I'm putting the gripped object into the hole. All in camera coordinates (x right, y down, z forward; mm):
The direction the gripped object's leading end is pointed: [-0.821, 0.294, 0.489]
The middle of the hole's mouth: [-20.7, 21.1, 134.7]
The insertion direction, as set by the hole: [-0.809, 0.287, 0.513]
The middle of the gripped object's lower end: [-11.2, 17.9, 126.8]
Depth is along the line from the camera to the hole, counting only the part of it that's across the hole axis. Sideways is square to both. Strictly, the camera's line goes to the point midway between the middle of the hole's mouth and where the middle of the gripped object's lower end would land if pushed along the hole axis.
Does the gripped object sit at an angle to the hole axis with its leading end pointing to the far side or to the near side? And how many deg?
2° to the near side
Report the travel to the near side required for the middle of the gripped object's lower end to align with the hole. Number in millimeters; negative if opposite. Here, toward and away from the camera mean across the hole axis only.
-1.6
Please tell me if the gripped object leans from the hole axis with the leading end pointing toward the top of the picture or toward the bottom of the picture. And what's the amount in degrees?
0°
